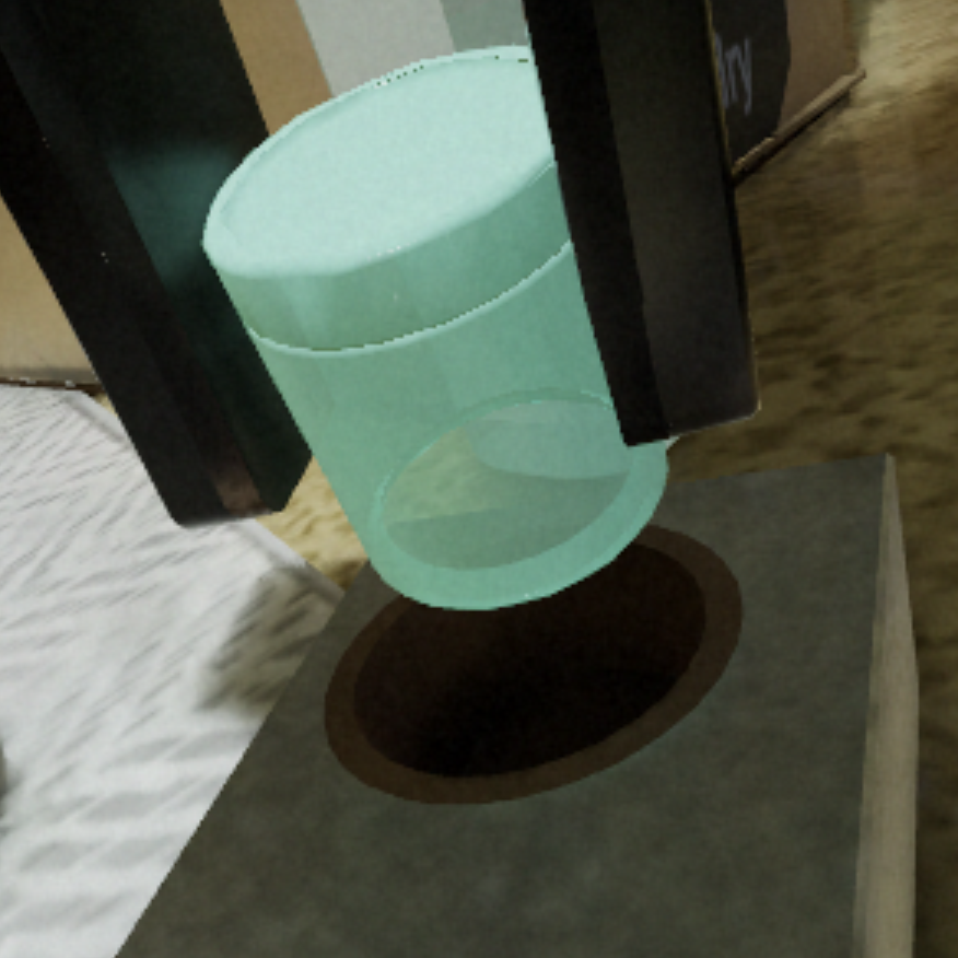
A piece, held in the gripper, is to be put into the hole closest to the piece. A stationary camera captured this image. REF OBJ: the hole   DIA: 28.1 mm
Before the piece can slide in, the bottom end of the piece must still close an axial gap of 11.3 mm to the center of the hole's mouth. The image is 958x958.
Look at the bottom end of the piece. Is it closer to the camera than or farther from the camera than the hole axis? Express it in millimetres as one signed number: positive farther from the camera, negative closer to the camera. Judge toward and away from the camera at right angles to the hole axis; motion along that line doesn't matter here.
2.0
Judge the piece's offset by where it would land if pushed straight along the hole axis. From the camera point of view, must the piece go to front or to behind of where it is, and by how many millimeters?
To front, 2.0 mm
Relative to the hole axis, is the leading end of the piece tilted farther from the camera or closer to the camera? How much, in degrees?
Farther, 12°
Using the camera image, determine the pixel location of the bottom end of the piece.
x=511, y=494
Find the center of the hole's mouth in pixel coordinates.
x=521, y=644
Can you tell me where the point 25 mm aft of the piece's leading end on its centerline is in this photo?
x=387, y=158
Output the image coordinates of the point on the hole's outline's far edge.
x=492, y=559
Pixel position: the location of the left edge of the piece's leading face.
x=367, y=552
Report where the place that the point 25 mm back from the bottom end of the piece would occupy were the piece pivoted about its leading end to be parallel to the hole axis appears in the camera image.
x=380, y=132
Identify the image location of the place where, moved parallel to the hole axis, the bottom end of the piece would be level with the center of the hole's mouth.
x=554, y=616
